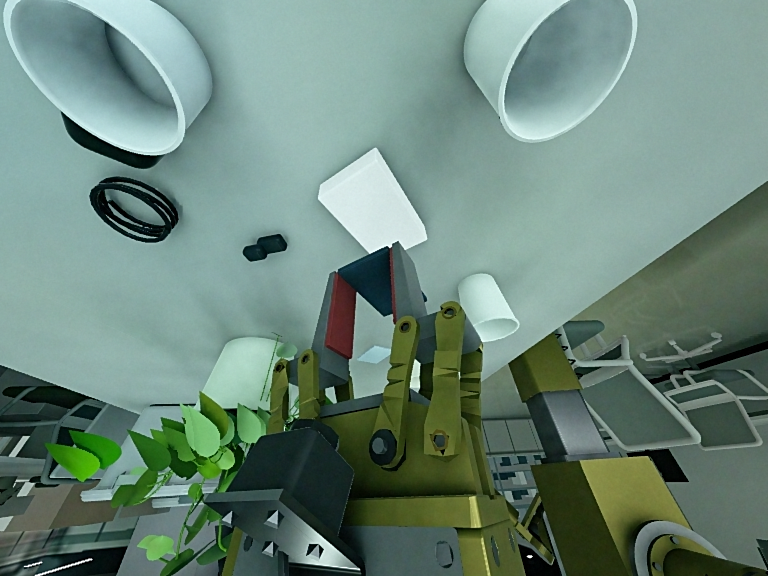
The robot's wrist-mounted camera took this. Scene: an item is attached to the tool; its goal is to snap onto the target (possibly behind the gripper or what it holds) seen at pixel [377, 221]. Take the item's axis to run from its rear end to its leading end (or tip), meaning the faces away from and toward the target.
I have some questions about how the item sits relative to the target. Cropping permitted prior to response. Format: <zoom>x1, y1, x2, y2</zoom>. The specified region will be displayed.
<zoom>150, 0, 520, 370</zoom>
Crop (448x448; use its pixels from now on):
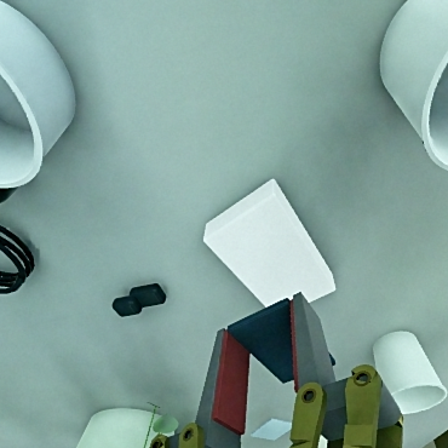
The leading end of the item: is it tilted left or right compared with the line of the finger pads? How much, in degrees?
Hard to tell from this view: probably between 22° left and 15° right. I'd look again from closer, or from another side.
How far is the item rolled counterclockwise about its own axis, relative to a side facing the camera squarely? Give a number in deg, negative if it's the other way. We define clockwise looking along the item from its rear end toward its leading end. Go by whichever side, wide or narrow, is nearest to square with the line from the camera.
+29
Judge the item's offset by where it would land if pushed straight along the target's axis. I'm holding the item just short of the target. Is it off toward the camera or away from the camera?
It's off toward the camera.
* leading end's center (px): (284, 343)
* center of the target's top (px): (275, 268)
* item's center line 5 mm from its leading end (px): (285, 349)
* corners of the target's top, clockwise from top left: (202, 241), (274, 193), (336, 290), (276, 318)
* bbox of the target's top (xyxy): [202, 193, 336, 318]
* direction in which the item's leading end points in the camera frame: [-0.02, -0.76, 0.65]
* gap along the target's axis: 95 mm
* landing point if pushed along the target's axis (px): (278, 250)
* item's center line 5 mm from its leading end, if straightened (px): (285, 350)
